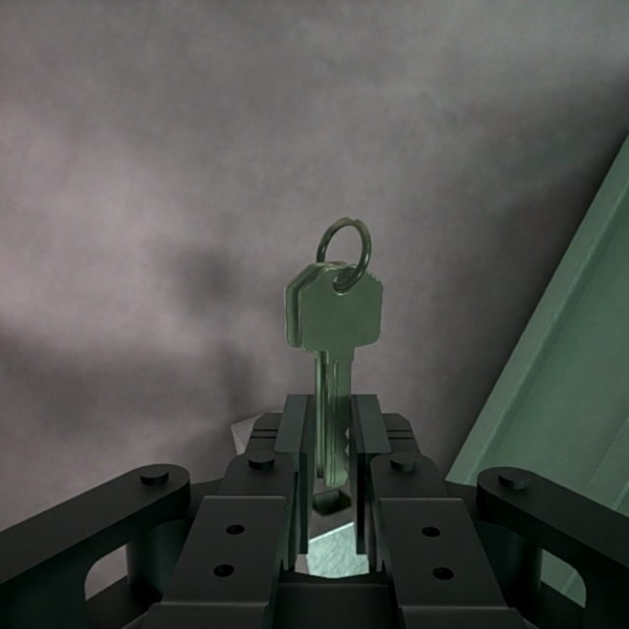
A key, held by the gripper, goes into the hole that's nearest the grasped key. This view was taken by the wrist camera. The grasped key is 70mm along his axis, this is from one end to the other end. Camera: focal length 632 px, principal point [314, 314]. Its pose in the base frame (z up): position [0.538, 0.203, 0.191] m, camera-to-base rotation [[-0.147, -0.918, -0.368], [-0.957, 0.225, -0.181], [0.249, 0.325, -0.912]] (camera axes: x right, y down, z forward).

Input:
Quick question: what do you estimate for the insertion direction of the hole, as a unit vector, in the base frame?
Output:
[-1.00, 0.00, 0.00]
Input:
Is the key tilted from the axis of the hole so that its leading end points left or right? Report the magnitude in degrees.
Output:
Left, 9°
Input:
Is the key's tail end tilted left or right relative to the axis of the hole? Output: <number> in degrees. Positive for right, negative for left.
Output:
9
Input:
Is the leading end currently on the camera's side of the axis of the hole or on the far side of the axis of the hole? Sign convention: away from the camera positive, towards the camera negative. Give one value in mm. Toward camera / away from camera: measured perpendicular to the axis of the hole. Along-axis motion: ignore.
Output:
2.2
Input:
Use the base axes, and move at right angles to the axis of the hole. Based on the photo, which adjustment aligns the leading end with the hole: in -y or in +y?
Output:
+y
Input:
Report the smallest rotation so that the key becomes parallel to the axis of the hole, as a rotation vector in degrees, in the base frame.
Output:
[0, 3, 8]
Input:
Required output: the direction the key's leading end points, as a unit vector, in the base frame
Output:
[-0.99, 0.14, -0.05]
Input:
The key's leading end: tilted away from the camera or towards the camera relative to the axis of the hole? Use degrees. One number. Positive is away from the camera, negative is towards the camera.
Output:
1
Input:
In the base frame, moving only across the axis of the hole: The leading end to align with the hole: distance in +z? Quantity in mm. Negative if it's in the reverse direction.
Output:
2.0
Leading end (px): [330, 482]
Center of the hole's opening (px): [329, 501]
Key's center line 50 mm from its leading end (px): [332, 305]
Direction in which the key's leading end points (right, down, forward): [0.00, 0.92, 0.38]
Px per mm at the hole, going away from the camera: 2.5
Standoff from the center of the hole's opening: 4.5 mm
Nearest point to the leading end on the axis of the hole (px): [327, 487]
